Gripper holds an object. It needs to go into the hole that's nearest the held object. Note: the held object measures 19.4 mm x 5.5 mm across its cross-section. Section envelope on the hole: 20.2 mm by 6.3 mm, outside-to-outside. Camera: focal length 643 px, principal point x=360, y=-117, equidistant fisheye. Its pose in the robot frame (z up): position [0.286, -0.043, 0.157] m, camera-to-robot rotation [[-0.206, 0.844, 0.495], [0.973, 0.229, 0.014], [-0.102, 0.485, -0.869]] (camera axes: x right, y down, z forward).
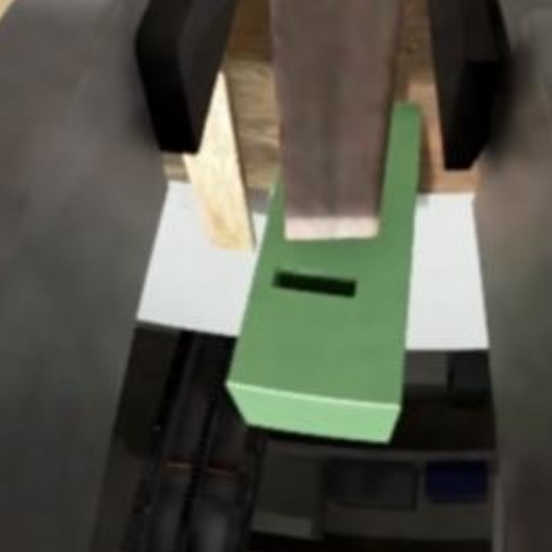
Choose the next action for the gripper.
Roll the object 11° clockwise, as seen from its rear end. Move the object 4 mm to the left and 2 mm nearer to the camera. Then push it straight in.
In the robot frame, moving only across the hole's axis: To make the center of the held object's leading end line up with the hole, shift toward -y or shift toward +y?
-y
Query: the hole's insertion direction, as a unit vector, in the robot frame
[0.98, 0.18, 0.00]
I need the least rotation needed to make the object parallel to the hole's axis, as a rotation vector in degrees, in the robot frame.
[0, 1, 1]
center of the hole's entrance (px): x=314, y=281
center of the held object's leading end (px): x=331, y=228
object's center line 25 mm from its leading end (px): x=332, y=162
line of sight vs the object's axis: 30°
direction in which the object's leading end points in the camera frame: [-0.04, 0.88, 0.48]
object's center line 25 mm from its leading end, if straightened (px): x=331, y=163
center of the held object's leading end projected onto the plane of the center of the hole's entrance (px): x=331, y=275
